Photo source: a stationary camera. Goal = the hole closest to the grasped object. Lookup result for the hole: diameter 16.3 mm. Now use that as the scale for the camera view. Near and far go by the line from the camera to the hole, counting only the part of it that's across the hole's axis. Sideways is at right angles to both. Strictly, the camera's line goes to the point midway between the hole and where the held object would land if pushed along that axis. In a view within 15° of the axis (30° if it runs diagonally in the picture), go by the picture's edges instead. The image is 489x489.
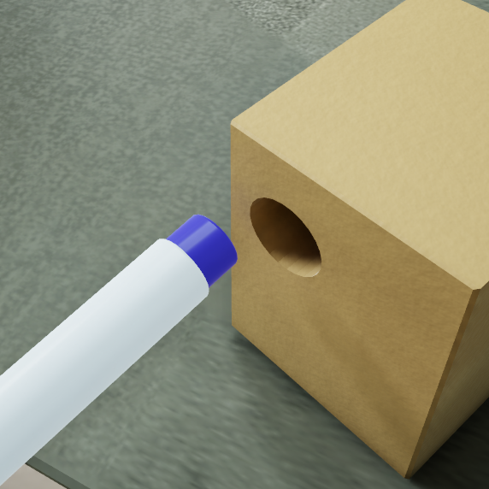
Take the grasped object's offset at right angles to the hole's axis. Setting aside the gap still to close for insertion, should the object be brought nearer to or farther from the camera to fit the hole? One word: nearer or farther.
nearer
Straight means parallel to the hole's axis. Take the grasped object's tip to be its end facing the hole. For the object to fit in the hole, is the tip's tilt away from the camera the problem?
No
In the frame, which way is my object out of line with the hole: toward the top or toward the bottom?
top
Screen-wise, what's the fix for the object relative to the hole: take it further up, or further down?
Take it further down on the screen.
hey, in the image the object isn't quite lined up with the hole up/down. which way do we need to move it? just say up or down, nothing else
down
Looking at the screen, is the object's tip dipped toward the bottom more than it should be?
No
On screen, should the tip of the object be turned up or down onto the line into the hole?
down
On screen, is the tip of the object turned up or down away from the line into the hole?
up
